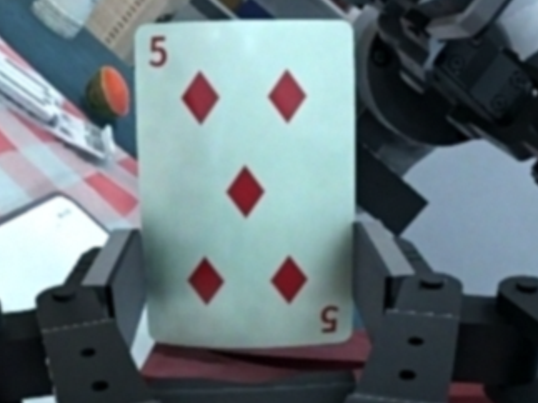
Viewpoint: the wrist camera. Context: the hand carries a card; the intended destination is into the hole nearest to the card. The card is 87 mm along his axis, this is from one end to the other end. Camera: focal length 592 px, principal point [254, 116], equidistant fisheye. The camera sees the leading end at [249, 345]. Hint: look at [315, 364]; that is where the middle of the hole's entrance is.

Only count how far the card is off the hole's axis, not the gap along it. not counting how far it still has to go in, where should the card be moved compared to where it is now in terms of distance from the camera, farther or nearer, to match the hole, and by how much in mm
farther, 4.6 mm
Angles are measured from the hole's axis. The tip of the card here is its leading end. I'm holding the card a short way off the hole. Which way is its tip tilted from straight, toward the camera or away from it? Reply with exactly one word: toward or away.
away
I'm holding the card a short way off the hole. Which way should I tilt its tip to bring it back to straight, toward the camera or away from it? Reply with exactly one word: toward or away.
toward
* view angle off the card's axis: 65 degrees
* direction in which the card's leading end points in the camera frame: [0.02, 1.00, 0.05]
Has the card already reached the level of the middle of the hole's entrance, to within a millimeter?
no
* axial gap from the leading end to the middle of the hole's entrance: 5.8 mm
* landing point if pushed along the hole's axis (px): [247, 364]
